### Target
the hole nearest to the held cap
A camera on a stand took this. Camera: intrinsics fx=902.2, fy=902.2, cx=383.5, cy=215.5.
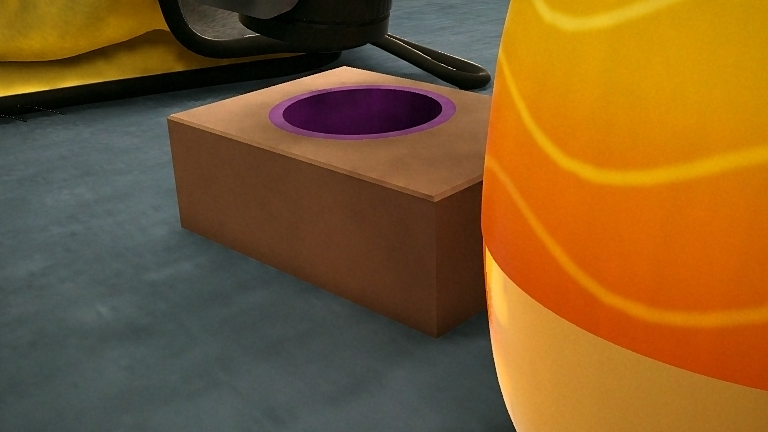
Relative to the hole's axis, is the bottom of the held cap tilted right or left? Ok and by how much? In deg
8° left
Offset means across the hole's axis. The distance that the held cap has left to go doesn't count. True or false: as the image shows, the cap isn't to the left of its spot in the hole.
False
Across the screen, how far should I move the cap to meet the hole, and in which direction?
8.5 mm to the right
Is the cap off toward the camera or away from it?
away
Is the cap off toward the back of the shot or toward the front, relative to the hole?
Toward the back
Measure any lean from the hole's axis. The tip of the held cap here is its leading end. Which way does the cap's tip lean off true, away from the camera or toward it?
Away
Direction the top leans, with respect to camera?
Toward the camera.
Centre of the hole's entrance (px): (362, 109)
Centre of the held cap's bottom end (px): (313, 23)
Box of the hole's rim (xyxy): [282, 88, 442, 134]
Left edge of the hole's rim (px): (282, 113)
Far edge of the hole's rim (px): (359, 88)
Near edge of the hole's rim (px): (365, 134)
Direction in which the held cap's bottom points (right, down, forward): [-0.11, 0.87, 0.47]
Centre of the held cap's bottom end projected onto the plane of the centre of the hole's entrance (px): (318, 104)
